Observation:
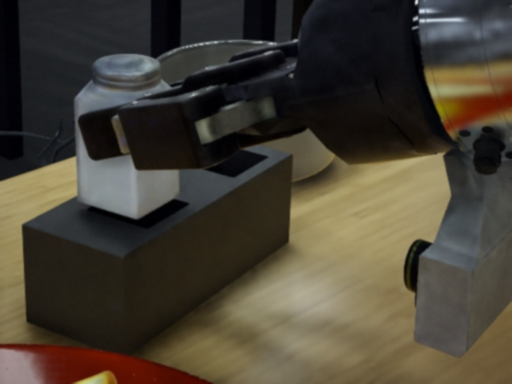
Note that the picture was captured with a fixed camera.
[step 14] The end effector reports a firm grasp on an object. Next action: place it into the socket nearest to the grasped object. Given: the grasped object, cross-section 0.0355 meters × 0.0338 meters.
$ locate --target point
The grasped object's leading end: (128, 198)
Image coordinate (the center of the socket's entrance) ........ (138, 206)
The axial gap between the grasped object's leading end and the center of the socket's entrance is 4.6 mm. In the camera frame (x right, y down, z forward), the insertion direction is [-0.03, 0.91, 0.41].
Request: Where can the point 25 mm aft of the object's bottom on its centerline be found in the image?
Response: (128, 149)
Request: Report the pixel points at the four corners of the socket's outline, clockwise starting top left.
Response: (85, 209), (129, 185), (190, 203), (147, 229)
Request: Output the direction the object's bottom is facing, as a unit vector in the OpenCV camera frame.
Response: [-0.03, 0.91, 0.41]
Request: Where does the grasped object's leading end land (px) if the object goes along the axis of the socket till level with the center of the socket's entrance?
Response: (128, 207)
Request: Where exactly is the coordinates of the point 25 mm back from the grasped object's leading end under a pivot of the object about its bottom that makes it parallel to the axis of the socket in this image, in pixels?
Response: (128, 149)
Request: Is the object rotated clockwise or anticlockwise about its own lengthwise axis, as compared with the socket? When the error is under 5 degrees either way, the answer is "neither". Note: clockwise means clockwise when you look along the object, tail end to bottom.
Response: neither
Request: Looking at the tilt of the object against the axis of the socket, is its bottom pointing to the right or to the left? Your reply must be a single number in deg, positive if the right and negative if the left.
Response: 0
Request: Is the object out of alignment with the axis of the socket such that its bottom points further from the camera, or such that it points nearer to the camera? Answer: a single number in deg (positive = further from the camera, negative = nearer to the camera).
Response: 0
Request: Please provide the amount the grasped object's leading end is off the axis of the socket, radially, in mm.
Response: 4.6
